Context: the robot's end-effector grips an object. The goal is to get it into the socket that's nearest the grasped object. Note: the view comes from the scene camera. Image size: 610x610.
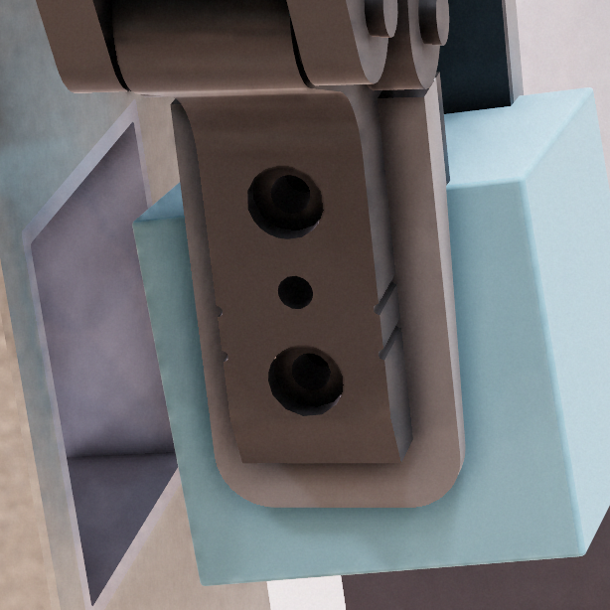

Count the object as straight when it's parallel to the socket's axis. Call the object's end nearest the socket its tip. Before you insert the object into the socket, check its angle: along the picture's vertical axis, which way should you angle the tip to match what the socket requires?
Up
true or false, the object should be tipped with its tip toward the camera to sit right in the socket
true
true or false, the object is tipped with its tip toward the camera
false
